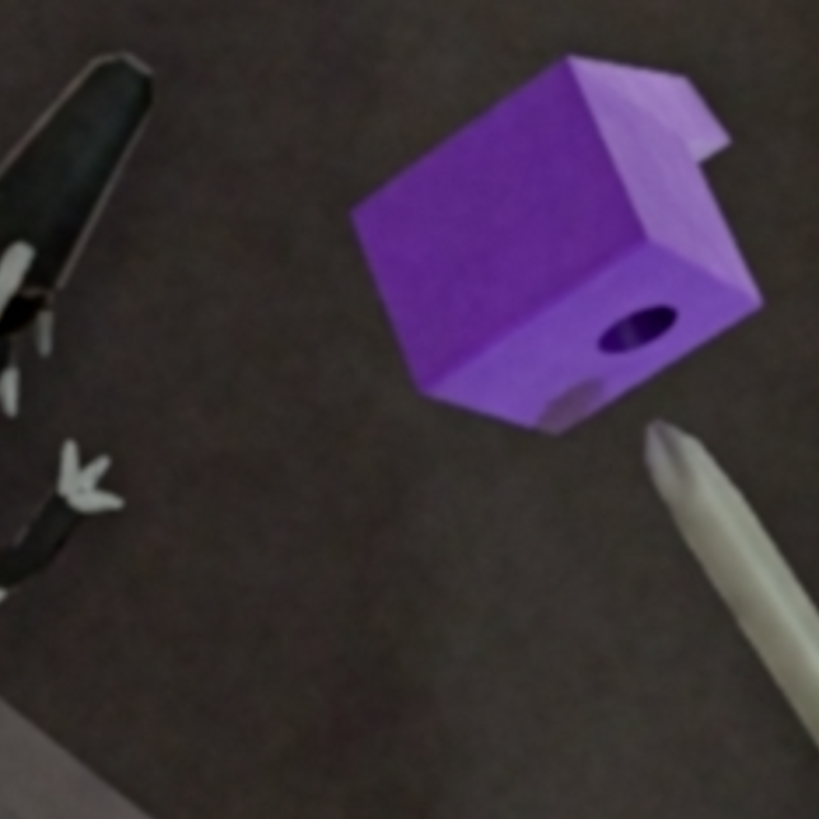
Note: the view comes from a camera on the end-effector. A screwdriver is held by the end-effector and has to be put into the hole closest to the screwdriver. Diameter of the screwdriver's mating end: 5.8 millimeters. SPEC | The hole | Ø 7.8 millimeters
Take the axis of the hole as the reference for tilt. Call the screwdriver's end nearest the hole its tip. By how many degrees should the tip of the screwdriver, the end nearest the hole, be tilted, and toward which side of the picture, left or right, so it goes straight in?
7° to the right
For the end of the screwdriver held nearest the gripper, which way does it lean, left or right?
right
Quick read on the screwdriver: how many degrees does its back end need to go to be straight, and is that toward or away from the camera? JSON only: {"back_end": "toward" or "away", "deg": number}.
{"back_end": "away", "deg": 10}
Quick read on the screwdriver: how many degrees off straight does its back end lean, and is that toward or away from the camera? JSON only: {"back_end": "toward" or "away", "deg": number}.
{"back_end": "toward", "deg": 10}
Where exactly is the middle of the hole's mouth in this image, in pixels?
(637, 330)
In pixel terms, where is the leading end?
(654, 425)
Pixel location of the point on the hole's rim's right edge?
(677, 311)
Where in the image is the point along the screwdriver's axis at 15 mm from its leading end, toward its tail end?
(736, 553)
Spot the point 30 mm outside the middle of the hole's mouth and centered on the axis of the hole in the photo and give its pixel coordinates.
(772, 626)
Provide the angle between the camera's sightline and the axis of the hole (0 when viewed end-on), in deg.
66
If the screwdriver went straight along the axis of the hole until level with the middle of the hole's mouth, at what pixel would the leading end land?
(617, 344)
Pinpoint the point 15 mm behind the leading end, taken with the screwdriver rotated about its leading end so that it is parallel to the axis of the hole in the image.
(721, 574)
